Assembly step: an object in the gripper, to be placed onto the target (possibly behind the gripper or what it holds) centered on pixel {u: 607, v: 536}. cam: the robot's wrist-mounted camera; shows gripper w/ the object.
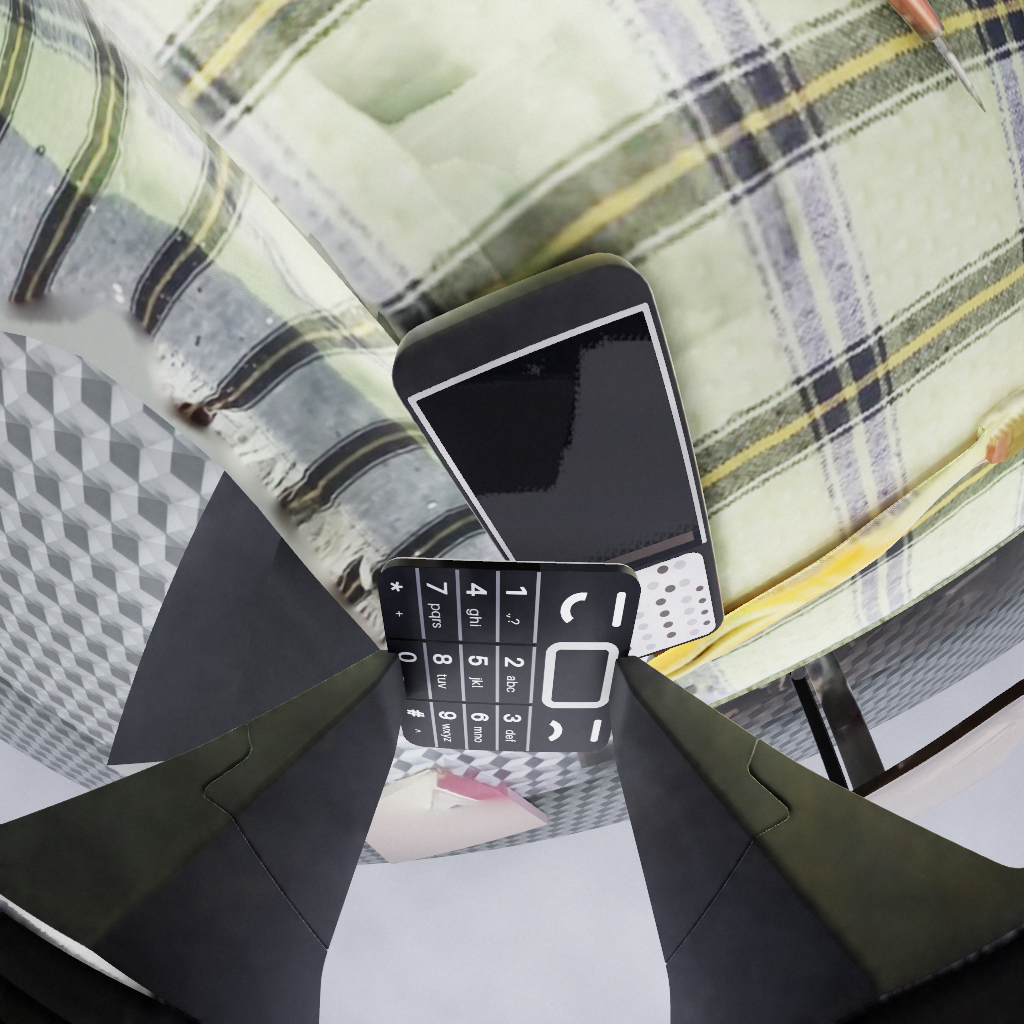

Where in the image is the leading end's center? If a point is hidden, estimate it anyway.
(507, 665)
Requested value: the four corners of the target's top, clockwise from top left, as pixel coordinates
(373, 363), (642, 251), (728, 630), (582, 678)
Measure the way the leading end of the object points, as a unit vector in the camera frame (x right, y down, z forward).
[0.02, -0.47, 0.88]
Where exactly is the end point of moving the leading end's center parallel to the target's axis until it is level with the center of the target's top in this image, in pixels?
(496, 534)
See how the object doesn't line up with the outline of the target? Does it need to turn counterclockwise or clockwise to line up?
counterclockwise
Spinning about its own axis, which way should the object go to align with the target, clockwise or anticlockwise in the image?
It should go anticlockwise.
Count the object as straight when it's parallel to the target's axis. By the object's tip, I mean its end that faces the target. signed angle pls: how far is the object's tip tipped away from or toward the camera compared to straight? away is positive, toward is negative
+15°
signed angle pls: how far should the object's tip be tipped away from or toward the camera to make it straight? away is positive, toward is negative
-15°
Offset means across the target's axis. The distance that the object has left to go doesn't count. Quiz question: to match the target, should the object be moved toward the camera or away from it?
Away from it
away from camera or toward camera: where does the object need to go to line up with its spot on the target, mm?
away from camera, 7 mm
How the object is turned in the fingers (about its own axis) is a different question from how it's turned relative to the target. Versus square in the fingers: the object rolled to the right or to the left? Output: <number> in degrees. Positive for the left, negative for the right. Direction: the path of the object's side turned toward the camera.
-1
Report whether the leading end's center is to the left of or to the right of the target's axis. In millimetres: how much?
Left, 25 mm
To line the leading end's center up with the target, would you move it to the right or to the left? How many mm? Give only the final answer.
Right, 25 mm
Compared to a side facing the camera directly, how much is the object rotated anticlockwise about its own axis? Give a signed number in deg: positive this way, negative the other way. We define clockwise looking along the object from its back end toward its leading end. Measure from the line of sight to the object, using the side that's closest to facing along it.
1
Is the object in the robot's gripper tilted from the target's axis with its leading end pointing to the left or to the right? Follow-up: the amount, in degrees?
Right, 3°
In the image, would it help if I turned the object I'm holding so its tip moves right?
No
